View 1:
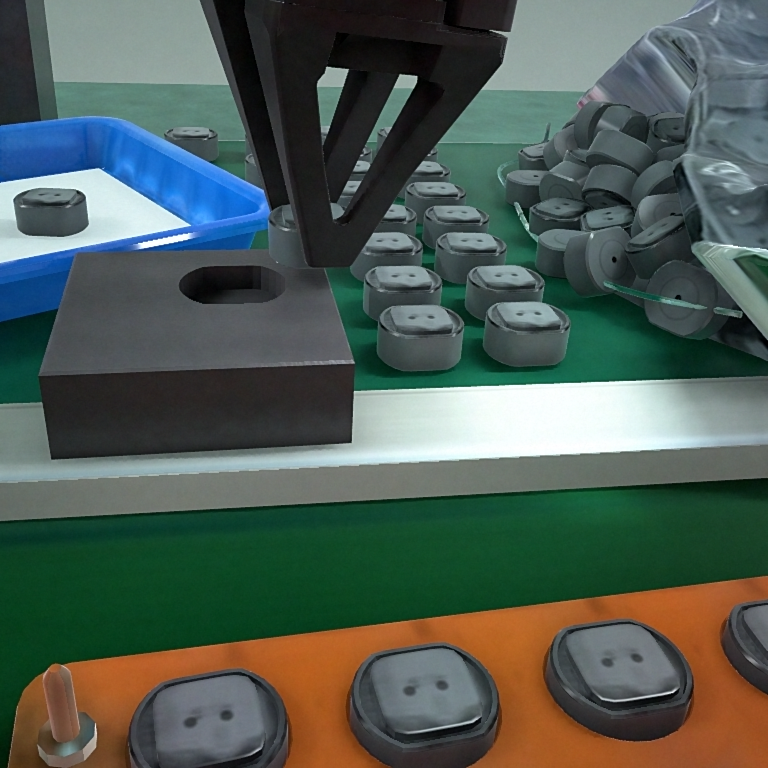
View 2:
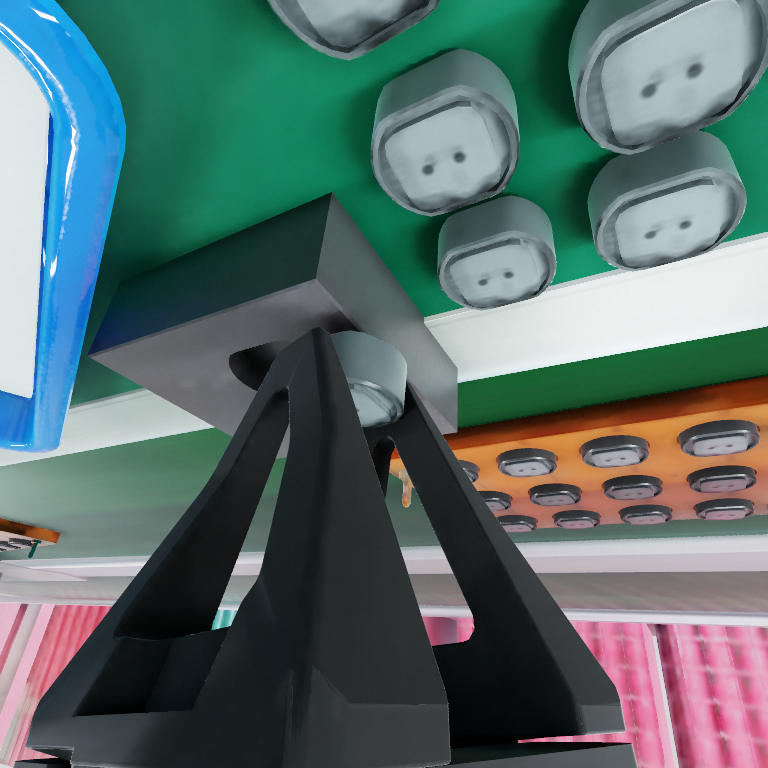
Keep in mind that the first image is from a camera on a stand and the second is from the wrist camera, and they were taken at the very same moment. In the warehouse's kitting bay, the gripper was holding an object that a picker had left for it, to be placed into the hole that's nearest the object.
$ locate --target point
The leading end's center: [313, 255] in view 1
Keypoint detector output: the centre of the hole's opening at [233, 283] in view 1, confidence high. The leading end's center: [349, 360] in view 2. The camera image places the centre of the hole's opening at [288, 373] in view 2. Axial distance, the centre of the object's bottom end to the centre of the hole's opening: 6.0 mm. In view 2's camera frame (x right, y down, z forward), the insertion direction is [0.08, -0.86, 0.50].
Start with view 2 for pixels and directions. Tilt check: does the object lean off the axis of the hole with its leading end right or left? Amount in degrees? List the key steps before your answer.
Leading end at [349, 360]
10 mm back along its center line: [344, 397]
If it were straight, that would be at [344, 396]
The difference has a component of 0.3 px left
At about 4.34 px/mm, that's 0.3 / 4.34 = 0.1 mm
Its tail end leans asin(0.1 / 10) = 1° that way, so its leading end points right
Answer: 1 degree right

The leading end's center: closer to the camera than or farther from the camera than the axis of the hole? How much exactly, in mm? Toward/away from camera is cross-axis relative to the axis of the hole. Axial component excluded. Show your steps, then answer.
View 2: leading end at [349, 360], hole at [288, 373]
View 1: leading end at [313, 255], hole at [233, 283]
Let g be the gap along the axis, d the offset away from view 2's camera, and s the offset to the right in view 2
s ≈ 14.7 mm
In view 2 it looks -6.0 mm out along the axis: 0.87 g + 0.49 d - 0.03 s = -6.0
In view 1 it looks 8.6 mm out along the axis: 0.92 g - 0.31 d - 0.25 s = 8.6
Solving: g = 6.0 mm, d = -21.9 mm
Answer: 21.9 mm closer

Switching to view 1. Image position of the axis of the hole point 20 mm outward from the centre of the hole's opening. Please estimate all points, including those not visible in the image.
[231, 221]

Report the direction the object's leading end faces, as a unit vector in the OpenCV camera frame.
[-0.03, 0.86, 0.51]

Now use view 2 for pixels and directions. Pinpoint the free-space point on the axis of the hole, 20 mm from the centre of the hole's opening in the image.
[275, 439]

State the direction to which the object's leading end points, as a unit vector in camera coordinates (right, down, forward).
[0.09, -0.87, 0.48]

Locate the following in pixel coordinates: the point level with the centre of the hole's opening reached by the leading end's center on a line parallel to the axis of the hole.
[352, 340]

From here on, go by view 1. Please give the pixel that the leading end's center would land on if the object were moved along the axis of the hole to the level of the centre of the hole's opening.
[313, 272]
